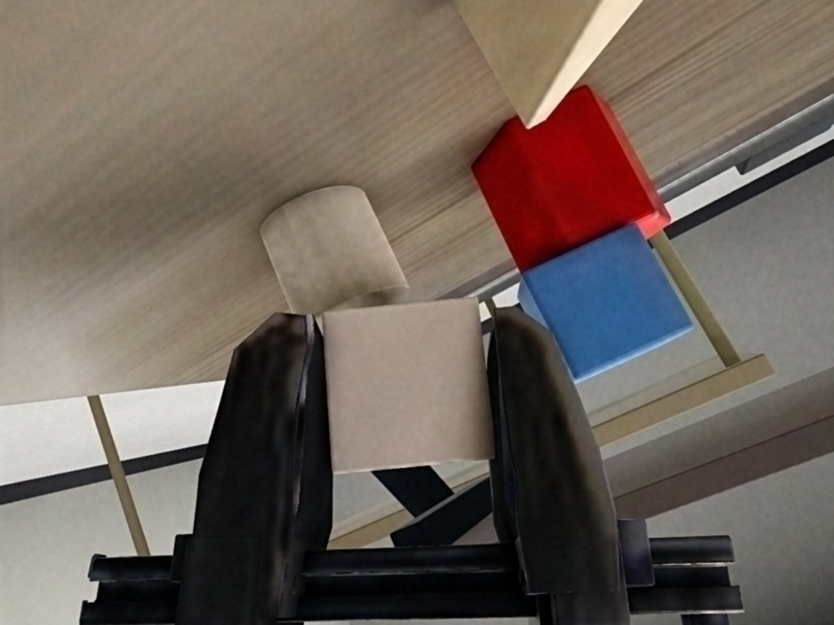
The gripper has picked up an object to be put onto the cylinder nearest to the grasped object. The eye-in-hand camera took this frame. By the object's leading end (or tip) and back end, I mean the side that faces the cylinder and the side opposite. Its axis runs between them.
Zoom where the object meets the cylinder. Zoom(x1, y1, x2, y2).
zoom(160, 70, 560, 470)
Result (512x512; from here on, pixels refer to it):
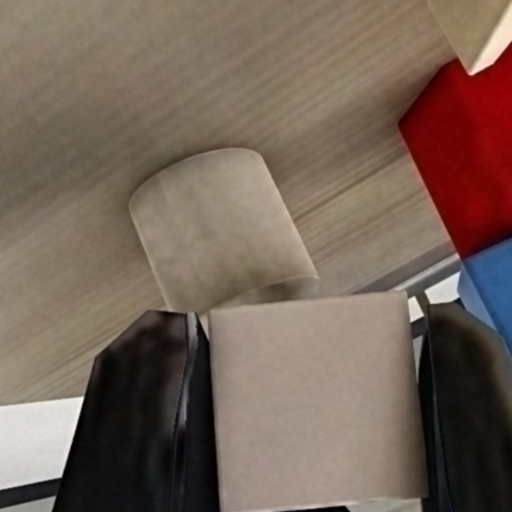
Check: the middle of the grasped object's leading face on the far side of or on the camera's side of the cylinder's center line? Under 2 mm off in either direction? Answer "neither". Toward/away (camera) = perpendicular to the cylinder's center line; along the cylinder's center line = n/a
camera's side
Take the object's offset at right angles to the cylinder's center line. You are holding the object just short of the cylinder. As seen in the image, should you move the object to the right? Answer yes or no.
No
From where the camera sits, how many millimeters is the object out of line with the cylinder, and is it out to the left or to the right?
9.0 mm, to the right
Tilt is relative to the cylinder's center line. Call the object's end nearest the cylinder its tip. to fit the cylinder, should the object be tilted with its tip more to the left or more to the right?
left
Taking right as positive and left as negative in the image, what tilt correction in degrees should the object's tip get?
-18°
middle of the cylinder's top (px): (252, 312)
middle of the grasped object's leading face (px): (316, 339)
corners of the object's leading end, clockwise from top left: (205, 308), (407, 288), (388, 359), (255, 372)
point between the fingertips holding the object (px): (315, 341)
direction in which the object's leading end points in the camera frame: [-0.09, -0.97, 0.22]
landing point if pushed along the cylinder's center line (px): (287, 274)
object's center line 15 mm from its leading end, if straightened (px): (350, 415)
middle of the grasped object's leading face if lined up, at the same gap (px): (278, 371)
